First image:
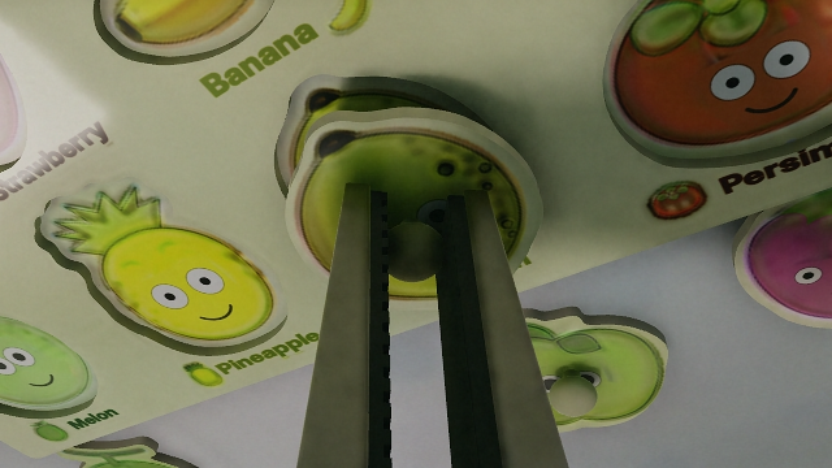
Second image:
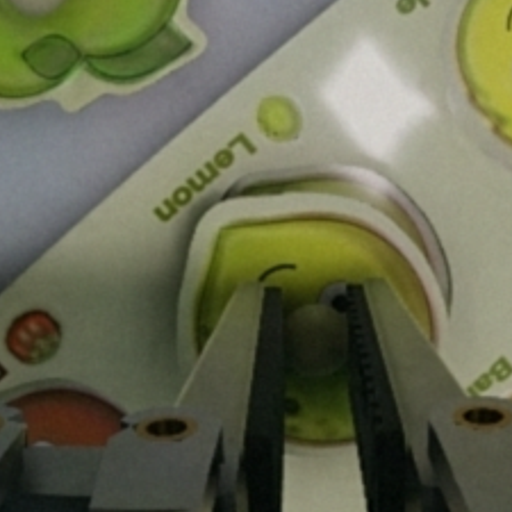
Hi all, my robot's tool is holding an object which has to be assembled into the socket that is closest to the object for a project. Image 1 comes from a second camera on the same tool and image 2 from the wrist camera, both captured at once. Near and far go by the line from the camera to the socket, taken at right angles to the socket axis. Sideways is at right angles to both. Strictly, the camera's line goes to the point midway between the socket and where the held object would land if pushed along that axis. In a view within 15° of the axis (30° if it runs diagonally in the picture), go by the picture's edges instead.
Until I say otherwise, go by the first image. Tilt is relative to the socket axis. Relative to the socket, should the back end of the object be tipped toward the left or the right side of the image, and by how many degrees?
Toward the left side, 6 degrees
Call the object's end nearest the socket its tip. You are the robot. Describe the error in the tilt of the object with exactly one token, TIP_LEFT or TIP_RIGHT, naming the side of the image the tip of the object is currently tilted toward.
TIP_LEFT
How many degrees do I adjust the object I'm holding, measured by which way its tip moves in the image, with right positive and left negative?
6°
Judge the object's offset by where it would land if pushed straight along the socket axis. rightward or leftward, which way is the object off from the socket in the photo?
rightward
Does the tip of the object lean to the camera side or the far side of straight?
It leans to the far side, by 2°.
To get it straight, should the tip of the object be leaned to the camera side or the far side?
Lean it 2° to the camera side.
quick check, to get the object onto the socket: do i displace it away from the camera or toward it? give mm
away from the camera, 2.7 mm
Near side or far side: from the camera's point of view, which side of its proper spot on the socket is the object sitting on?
Near side
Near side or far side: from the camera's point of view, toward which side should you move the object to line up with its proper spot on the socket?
Far side
